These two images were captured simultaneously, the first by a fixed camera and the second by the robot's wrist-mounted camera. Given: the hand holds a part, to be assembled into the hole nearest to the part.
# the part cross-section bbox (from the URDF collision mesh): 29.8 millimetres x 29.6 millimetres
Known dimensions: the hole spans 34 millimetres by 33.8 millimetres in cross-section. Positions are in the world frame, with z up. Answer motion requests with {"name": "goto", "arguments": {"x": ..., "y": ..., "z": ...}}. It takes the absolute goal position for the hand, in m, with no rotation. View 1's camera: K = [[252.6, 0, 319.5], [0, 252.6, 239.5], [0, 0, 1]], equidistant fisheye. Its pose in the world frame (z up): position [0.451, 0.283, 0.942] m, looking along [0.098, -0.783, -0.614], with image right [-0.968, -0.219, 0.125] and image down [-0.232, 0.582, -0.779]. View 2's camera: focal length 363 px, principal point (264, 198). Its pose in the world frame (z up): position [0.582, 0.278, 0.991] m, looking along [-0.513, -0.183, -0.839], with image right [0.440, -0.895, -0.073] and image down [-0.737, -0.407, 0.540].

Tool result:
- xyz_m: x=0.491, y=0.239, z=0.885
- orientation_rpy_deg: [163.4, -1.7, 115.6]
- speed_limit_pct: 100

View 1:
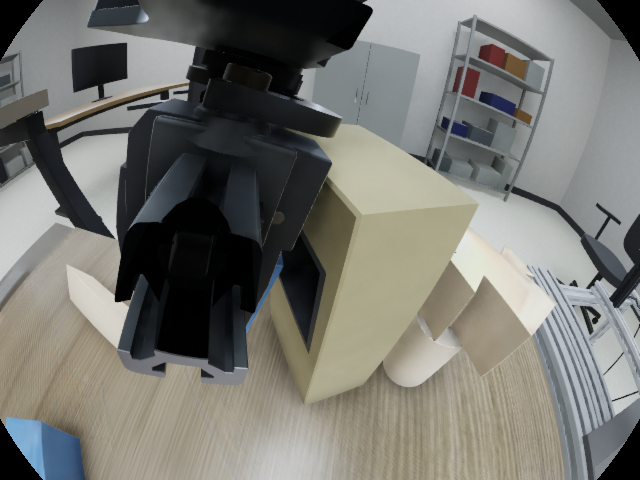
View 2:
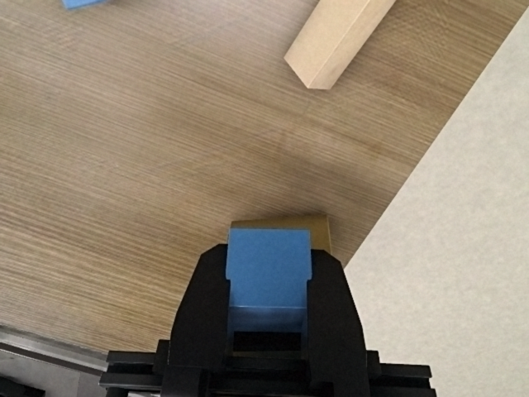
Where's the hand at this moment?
x=0.491, y=0.239, z=0.885
